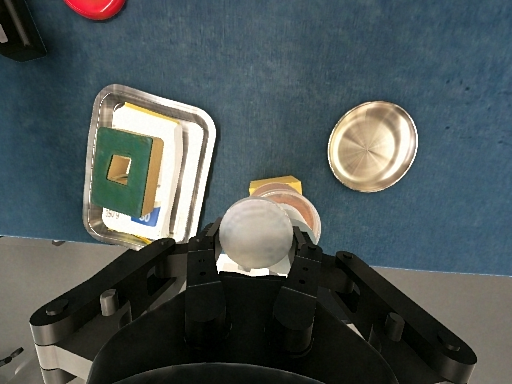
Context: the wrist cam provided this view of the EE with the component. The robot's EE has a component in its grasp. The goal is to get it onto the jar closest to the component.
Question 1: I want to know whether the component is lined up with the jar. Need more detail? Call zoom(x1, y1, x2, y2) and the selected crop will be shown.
zoom(150, 130, 340, 320)
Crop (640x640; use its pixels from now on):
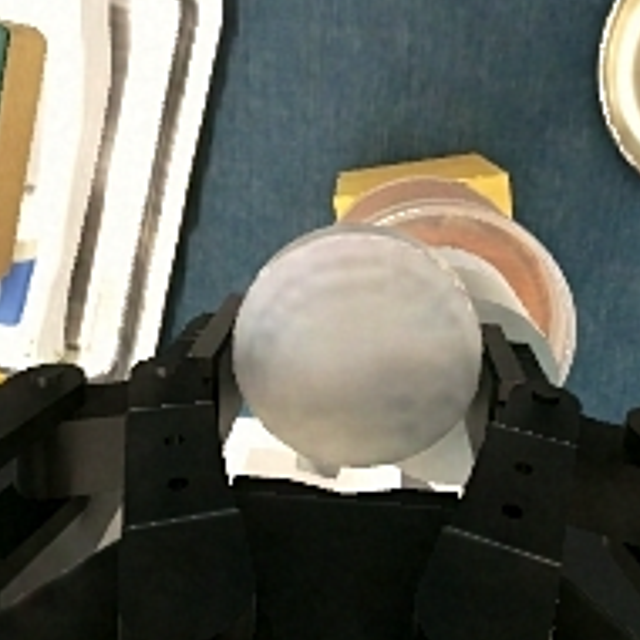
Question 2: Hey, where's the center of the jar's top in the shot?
x=458, y=394
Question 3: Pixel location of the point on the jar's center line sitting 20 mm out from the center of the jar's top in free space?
x=473, y=443
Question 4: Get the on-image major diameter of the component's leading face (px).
235
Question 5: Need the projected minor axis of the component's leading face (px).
219
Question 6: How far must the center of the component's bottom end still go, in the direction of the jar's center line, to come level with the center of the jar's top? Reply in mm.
4.4 mm
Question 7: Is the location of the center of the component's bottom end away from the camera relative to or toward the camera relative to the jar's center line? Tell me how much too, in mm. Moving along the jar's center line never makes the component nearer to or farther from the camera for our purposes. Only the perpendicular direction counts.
20.2 mm toward
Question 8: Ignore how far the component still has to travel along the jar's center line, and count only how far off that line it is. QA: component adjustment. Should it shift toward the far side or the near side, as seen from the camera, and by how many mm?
Far side, 20.2 mm
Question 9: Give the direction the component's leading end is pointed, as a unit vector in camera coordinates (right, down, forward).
[0.03, -0.20, 0.98]
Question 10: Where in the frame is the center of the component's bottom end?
x=358, y=337
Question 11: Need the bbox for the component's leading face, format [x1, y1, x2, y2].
[242, 222, 476, 443]
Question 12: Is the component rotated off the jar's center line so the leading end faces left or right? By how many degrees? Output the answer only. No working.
1 degree right
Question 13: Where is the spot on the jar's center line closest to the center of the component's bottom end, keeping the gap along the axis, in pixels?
x=461, y=404
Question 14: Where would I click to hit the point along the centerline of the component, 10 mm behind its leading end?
x=356, y=356
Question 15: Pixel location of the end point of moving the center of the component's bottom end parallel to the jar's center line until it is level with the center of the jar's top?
x=358, y=329
